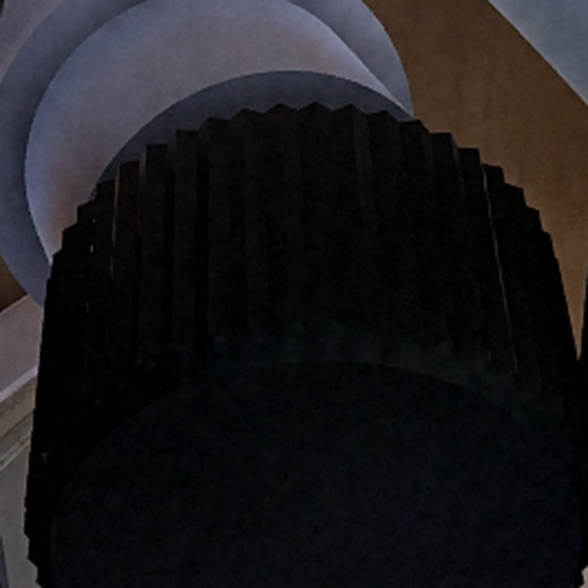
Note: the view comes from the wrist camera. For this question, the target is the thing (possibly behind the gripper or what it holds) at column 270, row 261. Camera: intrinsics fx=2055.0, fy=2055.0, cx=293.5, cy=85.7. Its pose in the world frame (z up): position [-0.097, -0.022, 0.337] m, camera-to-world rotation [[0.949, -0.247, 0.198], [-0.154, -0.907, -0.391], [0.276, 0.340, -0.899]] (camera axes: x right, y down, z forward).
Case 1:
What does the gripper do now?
Tilt the grasped cap's rear end 13.7° right and 15.4° toward the top of the picture, pivoting on its leading end. Then guide it straight on.

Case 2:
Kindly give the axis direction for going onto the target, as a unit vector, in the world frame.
[0.00, 0.00, -1.00]

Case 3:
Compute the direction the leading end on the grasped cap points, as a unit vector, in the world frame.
[0.28, 0.22, -0.93]

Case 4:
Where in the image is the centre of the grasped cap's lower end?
(304, 307)

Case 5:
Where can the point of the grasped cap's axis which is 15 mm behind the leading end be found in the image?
(313, 491)

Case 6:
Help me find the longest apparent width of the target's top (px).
406 px

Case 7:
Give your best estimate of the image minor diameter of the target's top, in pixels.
353 px

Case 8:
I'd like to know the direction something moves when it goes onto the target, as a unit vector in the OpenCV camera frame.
[-0.28, -0.34, 0.90]

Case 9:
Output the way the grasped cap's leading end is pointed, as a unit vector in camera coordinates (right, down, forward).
[-0.03, -0.59, 0.81]

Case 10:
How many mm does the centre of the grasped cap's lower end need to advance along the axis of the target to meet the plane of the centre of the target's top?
7 mm

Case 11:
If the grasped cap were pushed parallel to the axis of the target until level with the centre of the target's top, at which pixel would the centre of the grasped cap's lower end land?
(273, 260)
